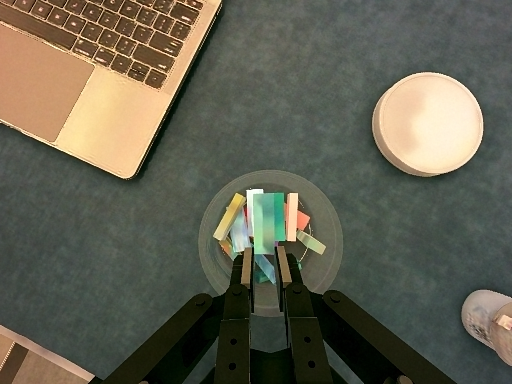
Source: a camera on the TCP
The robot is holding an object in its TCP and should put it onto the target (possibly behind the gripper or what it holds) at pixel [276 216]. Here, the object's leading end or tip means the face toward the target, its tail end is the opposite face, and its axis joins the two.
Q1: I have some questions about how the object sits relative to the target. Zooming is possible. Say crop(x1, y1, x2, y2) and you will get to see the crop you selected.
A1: crop(210, 160, 310, 260)
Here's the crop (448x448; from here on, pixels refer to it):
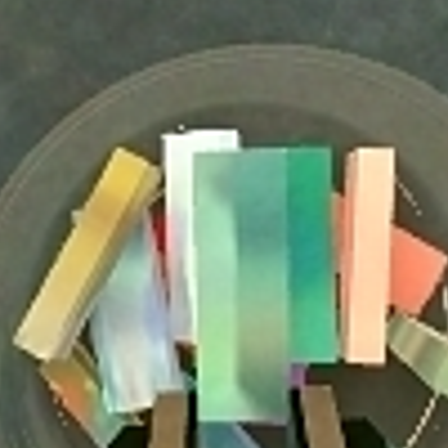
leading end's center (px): (240, 280)
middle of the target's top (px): (297, 254)
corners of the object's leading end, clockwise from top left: (193, 151), (282, 150), (286, 410), (197, 412)
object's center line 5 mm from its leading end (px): (242, 283)
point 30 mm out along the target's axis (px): (314, 258)

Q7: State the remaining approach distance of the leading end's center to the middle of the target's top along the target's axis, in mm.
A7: Hard to tell when looking along the axis: roughly 18 to 39 mm. A look from the side would help.
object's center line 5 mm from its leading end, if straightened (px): (241, 281)
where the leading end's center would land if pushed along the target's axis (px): (233, 272)

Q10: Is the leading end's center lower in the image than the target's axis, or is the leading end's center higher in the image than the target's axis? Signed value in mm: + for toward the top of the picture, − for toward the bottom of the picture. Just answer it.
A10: -3.5

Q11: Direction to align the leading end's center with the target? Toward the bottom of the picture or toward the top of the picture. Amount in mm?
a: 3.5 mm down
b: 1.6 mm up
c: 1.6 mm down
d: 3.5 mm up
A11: d

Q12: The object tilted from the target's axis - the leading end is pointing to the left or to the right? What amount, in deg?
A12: Hard to tell from this view: somewhere between 17 deg left and 11 deg right. A closer look or another angle would help.

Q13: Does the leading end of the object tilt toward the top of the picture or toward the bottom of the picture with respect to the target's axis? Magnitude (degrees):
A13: Can't tell exactly from this view: probably between 27 deg up and 1 deg down. I'd look again from closer, or from another side.

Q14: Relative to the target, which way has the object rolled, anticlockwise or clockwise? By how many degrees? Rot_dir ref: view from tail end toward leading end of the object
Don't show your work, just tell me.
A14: 1 deg clockwise
